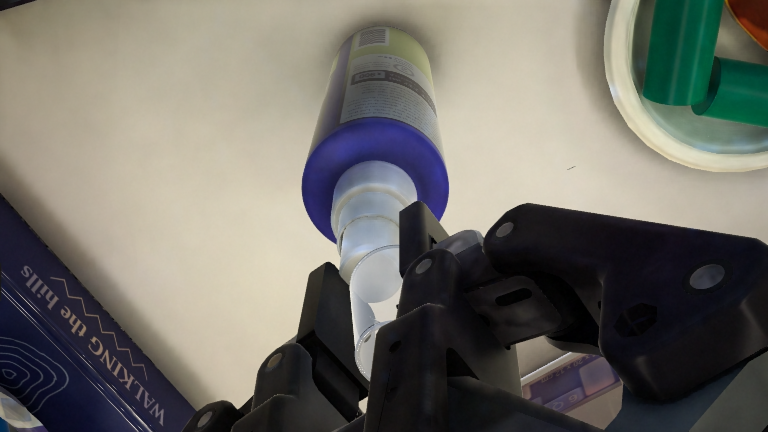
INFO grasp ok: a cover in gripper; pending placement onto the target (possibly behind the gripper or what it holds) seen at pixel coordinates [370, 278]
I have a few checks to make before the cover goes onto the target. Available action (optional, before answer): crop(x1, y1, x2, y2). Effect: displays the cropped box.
crop(290, 230, 470, 410)
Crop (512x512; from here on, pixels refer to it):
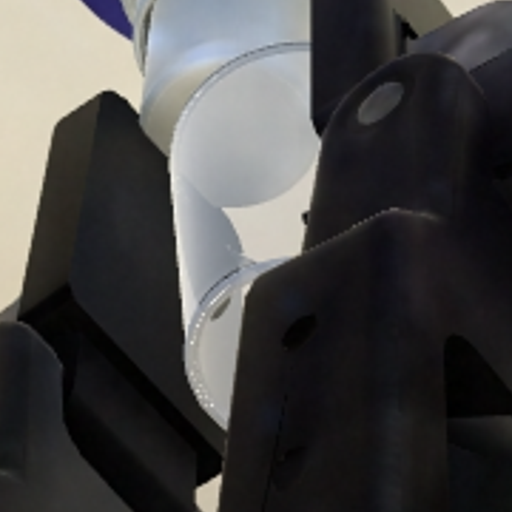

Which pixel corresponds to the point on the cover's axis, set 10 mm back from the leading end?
(304, 217)

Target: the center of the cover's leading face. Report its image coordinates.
(306, 161)

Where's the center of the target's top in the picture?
(229, 137)

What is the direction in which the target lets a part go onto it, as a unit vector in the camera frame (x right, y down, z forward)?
[0.01, -0.48, 0.88]

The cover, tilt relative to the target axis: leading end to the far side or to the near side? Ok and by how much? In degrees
4.5° to the far side

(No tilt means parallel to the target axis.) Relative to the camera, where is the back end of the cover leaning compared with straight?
Toward the camera

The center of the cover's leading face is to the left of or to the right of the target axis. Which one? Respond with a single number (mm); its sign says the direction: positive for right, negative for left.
7.4

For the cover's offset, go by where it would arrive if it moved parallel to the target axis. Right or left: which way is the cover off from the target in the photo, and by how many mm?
Right, 7.4 mm

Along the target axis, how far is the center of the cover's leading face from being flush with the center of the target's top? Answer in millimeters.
3.5 mm

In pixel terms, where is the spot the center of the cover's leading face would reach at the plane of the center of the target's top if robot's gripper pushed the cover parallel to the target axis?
(306, 140)

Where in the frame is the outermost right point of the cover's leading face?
(443, 165)

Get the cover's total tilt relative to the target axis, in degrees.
4.7
